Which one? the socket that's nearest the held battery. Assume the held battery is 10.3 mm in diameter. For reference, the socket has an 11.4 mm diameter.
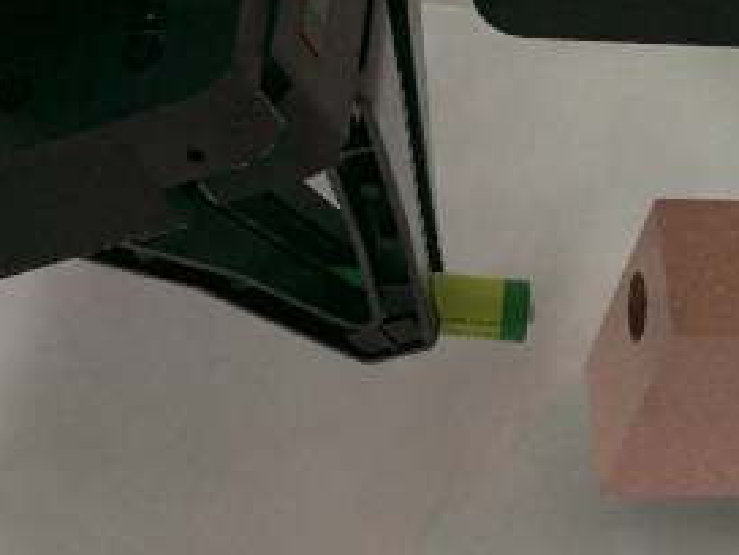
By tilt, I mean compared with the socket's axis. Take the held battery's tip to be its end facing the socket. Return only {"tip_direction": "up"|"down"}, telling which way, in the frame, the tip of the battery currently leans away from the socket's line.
{"tip_direction": "down"}
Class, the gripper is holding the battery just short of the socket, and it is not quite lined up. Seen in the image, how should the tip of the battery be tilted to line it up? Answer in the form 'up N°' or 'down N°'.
up 4°
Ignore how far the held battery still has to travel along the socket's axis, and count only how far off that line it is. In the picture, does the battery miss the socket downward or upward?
It misses downward in the picture.
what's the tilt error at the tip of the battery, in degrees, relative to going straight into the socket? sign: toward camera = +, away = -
+11°
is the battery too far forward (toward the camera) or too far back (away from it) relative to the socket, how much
too far back, 7.7 mm
